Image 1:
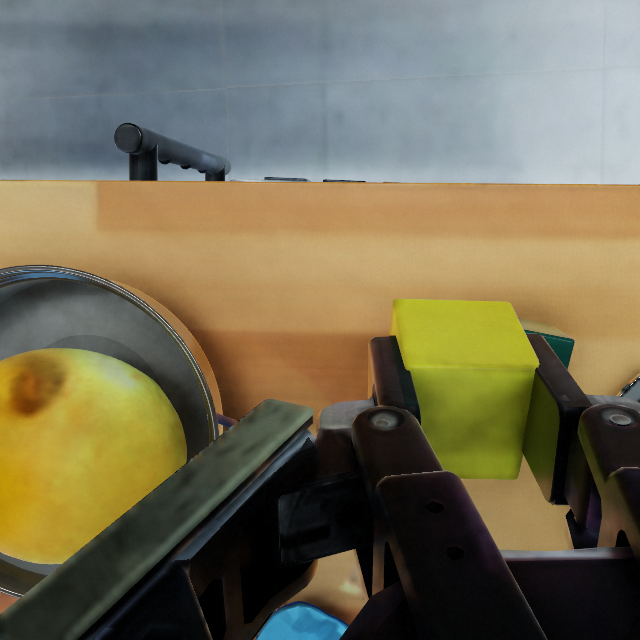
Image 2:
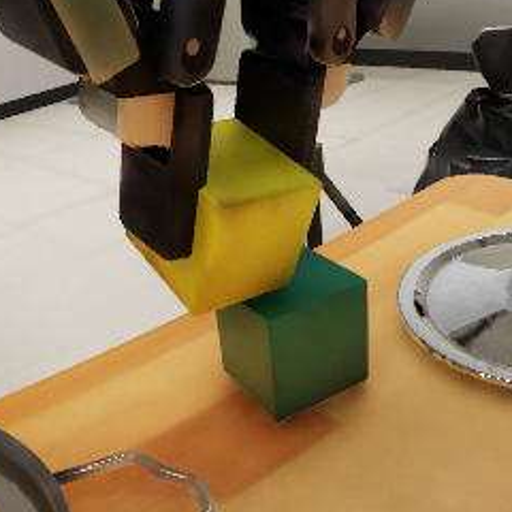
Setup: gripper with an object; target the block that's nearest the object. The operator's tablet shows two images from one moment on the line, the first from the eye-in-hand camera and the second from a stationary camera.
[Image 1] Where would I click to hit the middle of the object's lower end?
[443, 352]
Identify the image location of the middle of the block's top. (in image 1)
[506, 383]
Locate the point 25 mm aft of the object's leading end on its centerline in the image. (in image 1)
[461, 415]
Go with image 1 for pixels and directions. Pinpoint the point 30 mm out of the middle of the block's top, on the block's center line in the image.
[527, 413]
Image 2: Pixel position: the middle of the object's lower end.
[206, 260]
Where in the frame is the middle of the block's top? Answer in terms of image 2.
[286, 277]
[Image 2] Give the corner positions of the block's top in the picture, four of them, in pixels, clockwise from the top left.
[207, 275], [301, 242], [370, 278], [268, 321]
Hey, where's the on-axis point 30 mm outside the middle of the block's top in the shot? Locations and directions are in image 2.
[275, 161]
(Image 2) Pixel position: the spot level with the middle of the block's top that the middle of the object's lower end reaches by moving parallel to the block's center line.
[211, 293]
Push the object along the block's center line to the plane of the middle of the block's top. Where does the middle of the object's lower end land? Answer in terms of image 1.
[441, 346]
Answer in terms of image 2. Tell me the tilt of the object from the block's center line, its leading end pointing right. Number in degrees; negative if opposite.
-18.8
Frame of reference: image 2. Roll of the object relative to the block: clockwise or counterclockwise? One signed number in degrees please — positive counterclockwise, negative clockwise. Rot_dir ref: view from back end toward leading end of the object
8.4
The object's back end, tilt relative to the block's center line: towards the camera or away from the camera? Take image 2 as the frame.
towards
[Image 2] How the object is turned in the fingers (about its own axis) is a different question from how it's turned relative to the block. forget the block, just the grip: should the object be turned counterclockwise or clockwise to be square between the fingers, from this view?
counterclockwise
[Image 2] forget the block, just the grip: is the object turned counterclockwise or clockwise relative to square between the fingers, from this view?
clockwise
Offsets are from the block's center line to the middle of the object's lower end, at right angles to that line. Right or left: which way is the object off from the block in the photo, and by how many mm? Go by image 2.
Left, 19.2 mm
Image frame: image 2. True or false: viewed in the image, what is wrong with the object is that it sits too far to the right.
False
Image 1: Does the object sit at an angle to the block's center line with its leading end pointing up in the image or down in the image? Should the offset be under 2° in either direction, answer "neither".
up
